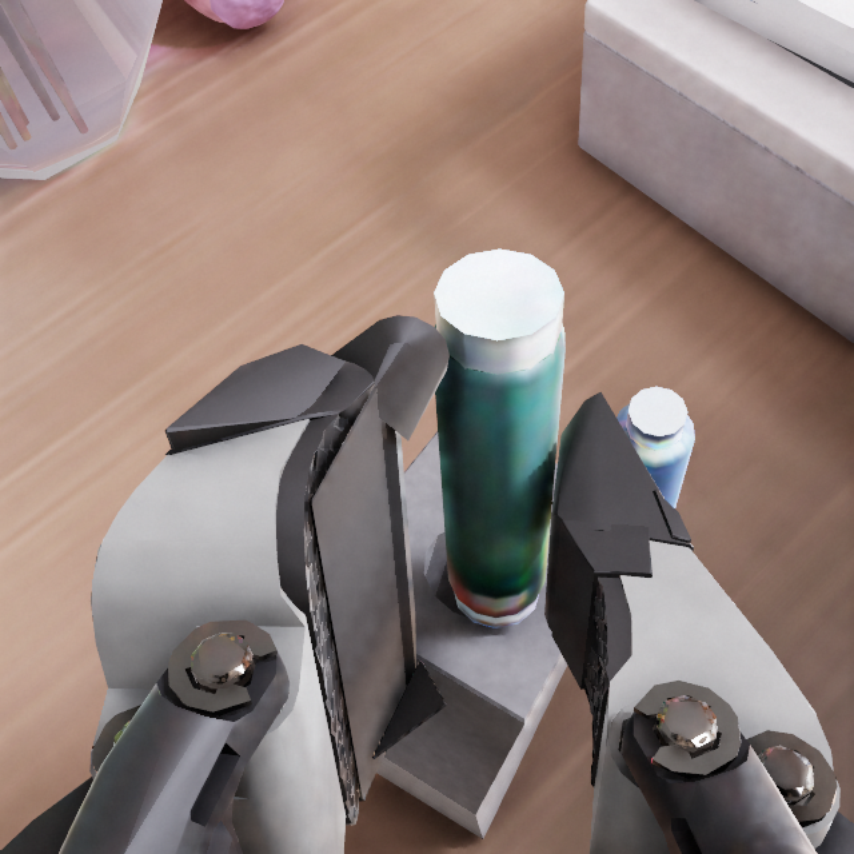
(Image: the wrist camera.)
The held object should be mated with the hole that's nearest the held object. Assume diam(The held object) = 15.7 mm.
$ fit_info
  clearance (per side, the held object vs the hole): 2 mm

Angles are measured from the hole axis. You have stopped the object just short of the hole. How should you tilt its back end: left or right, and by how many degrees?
Right, 10°

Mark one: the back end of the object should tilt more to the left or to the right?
right

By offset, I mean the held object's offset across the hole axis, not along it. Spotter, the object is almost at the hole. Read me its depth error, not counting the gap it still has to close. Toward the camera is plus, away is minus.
+4.4 mm

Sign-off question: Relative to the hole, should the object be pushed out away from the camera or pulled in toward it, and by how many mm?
Out away from the camera, 4.4 mm

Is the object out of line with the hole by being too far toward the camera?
Yes

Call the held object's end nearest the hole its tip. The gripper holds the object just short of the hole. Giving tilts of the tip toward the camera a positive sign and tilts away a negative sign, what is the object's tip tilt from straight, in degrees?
-8°

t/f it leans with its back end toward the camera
true

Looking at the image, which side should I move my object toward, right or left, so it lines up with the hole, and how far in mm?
Left, 3.5 mm
